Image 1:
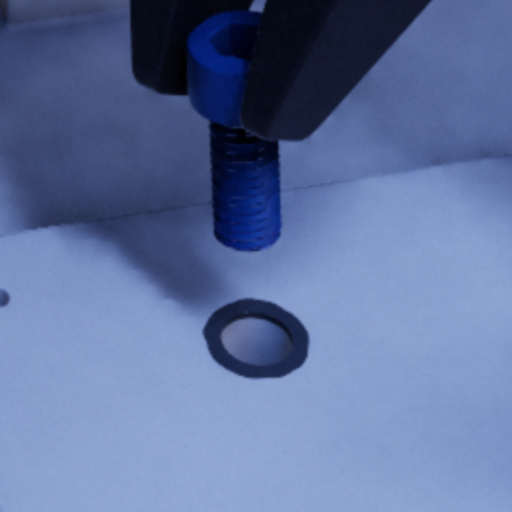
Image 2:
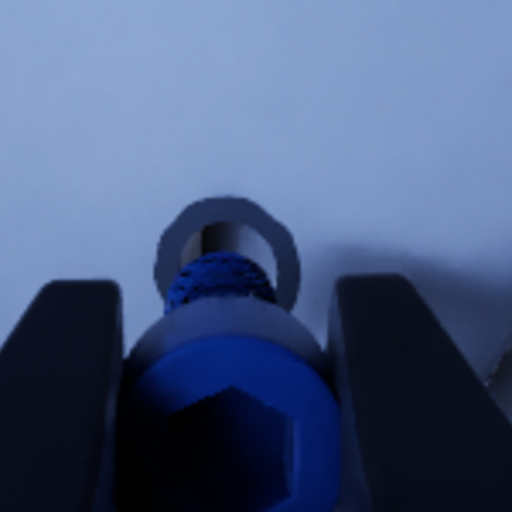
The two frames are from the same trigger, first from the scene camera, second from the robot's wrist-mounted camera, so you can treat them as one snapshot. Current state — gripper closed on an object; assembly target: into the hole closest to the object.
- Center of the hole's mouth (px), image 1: (257, 339)
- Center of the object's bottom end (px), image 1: (247, 233)
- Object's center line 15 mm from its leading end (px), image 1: (244, 132)
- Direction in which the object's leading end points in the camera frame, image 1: [0.02, 0.79, 0.62]
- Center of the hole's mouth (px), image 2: (227, 271)
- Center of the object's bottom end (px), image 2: (220, 304)
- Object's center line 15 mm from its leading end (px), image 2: (224, 372)
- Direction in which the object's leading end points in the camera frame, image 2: [-0.11, -0.01, 0.99]
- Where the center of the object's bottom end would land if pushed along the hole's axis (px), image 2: (258, 247)
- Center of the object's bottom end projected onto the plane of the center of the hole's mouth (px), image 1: (228, 336)
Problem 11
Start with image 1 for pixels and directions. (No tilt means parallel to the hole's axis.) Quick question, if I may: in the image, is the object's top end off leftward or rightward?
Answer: It is off 10° leftward.
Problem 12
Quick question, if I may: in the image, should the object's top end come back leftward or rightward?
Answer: It should come back 10° rightward.
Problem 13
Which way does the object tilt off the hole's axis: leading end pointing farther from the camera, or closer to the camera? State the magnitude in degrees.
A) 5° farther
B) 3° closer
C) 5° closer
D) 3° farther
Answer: C
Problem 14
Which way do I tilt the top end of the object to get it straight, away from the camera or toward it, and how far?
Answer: Toward the camera, 5 degrees
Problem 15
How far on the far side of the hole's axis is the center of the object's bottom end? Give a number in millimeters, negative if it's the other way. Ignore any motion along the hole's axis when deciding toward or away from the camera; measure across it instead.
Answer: -1
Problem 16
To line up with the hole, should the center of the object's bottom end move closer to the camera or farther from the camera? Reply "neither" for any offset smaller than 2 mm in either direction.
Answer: neither
